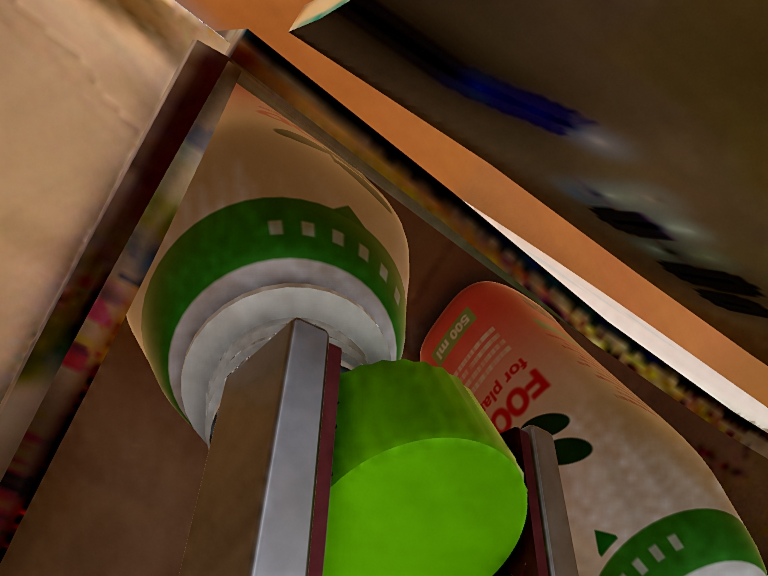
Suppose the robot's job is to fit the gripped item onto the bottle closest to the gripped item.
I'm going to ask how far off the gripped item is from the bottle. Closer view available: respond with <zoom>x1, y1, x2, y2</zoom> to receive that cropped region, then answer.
<zoom>160, 116, 620, 576</zoom>
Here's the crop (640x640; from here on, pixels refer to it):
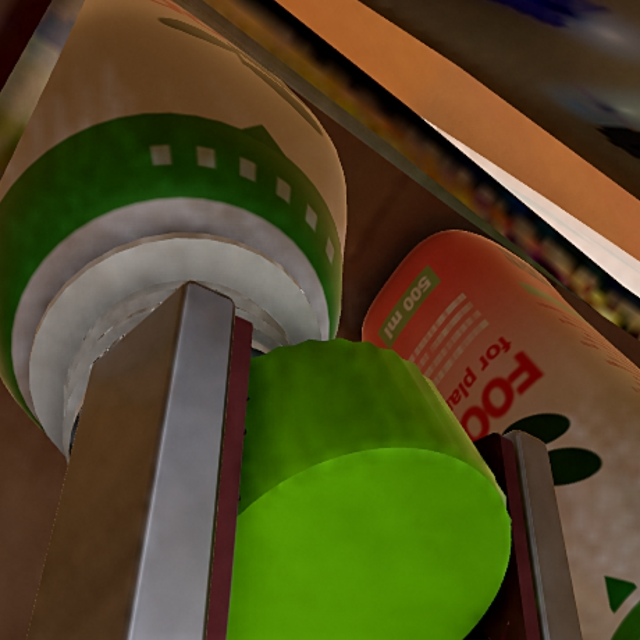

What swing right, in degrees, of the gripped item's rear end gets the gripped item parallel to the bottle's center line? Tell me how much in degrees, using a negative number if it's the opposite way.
-3

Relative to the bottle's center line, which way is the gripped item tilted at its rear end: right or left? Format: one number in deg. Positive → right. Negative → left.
3

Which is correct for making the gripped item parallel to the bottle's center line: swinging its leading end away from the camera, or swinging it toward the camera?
away

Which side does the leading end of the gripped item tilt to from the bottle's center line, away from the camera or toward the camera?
toward

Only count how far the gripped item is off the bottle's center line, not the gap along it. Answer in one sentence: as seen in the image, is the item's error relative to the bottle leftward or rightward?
Its error is rightward.

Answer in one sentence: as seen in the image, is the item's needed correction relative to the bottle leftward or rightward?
Its needed correction is leftward.

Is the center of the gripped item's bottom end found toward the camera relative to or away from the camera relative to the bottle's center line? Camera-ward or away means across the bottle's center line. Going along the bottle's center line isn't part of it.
away

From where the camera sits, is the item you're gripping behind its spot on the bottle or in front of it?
Behind
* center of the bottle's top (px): [195, 447]
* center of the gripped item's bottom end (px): [307, 470]
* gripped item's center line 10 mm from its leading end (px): [337, 538]
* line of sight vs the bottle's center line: 36°
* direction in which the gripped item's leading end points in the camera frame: [-0.28, -0.41, 0.87]
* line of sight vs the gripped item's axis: 42°
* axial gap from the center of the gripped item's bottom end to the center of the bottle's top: 3 mm
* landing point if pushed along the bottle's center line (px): [300, 450]
